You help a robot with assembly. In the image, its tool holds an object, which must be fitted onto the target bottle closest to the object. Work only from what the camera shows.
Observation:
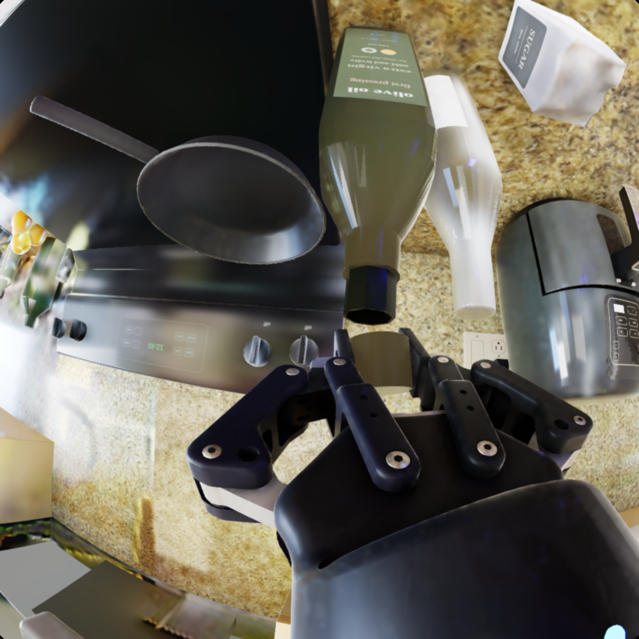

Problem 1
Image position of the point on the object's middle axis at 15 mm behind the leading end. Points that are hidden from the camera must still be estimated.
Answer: (379, 370)
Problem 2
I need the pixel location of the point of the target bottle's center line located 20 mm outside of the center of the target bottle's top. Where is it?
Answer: (365, 356)
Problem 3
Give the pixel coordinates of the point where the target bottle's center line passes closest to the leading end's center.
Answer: (367, 338)
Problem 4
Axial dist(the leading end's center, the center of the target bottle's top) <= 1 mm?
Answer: no
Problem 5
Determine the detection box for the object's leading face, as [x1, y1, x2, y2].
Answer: [345, 330, 408, 350]
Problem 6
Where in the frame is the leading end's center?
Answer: (377, 341)
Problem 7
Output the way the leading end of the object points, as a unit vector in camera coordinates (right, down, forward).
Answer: [-0.01, -0.93, 0.37]
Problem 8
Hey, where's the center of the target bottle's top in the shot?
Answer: (368, 317)
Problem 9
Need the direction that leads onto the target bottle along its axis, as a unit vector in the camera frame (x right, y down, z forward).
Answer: [0.12, -0.94, 0.31]
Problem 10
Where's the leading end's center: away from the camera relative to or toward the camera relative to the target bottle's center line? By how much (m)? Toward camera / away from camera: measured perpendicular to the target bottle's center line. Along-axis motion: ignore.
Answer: away, 0.0048 m
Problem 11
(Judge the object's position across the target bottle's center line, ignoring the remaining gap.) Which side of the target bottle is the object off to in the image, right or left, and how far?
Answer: Right, 5.1 mm
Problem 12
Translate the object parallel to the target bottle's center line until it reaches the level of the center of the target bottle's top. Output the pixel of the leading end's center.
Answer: (378, 321)
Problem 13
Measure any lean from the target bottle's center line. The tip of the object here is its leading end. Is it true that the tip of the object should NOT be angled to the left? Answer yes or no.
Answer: yes
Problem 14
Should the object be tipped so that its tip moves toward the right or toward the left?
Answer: Its tip should move toward the right.
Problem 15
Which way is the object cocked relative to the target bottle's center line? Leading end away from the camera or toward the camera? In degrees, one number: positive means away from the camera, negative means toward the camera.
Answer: 3
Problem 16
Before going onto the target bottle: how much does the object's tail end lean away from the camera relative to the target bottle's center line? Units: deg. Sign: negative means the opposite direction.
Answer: -3
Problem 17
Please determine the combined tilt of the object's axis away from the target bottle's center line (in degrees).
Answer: 8°
